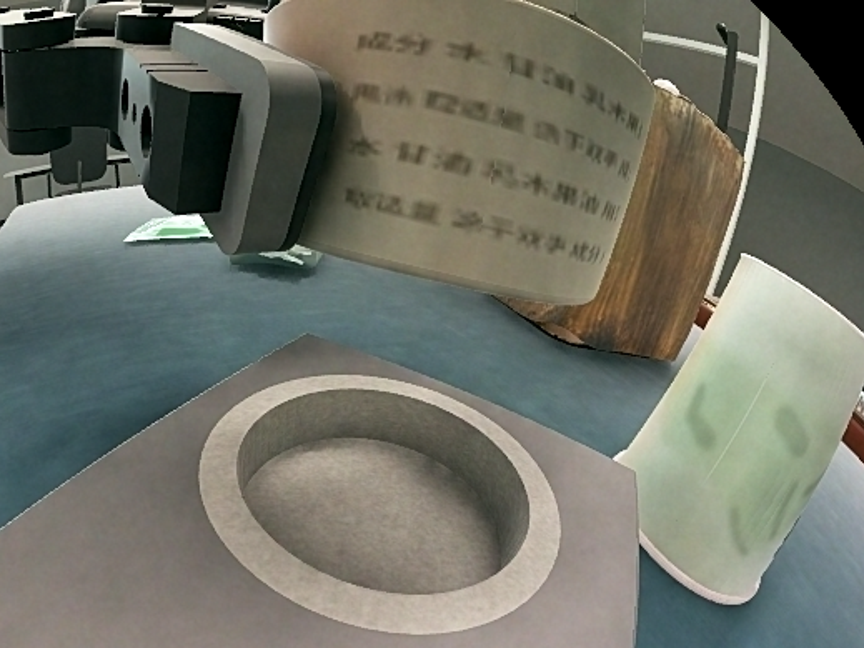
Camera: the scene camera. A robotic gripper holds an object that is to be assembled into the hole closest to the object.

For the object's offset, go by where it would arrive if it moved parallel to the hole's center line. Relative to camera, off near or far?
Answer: Far

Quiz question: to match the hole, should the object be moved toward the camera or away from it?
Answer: Toward it

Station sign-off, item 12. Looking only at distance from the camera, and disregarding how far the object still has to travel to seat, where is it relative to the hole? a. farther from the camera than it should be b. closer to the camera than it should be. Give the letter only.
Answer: a

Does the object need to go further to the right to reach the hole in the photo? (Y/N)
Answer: Y

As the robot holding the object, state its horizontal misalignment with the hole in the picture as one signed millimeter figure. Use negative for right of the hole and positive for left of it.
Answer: +1.5 mm

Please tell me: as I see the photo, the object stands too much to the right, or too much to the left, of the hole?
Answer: Too much to the left
